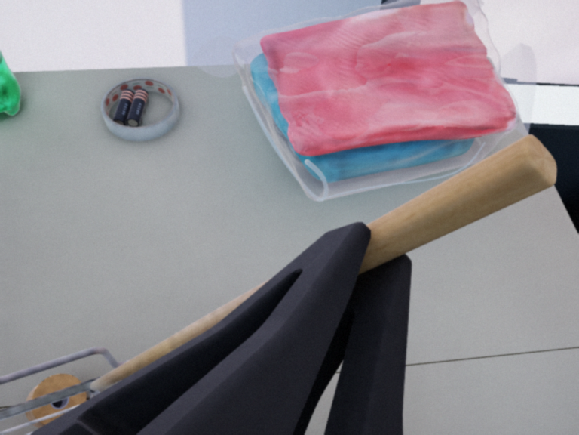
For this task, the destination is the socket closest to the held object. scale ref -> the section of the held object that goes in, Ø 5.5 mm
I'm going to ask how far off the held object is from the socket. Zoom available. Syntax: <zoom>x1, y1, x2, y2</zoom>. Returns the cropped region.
<zoom>20, 335, 120, 435</zoom>
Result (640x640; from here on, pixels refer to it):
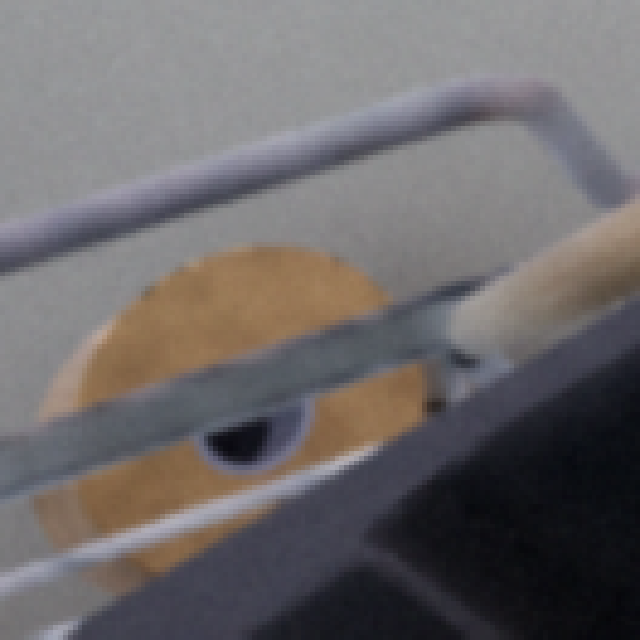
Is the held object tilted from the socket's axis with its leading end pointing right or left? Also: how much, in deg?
4° left
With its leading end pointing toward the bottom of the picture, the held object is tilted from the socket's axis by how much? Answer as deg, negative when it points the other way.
3
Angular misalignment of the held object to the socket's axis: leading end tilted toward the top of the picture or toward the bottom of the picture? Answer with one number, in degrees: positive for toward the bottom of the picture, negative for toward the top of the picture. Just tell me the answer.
3
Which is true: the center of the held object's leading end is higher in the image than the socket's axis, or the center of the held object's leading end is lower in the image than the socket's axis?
Lower
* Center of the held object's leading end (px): x=479, y=326
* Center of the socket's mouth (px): x=252, y=414
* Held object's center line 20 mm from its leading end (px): x=557, y=286
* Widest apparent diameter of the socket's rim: 108 px
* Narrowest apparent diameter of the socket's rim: 93 px
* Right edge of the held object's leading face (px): x=512, y=328
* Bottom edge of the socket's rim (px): x=242, y=464
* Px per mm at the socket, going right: 10.3
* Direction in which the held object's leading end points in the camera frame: [-0.57, 0.39, 0.72]
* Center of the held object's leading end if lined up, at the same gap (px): x=465, y=306
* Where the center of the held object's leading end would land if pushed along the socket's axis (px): x=263, y=429
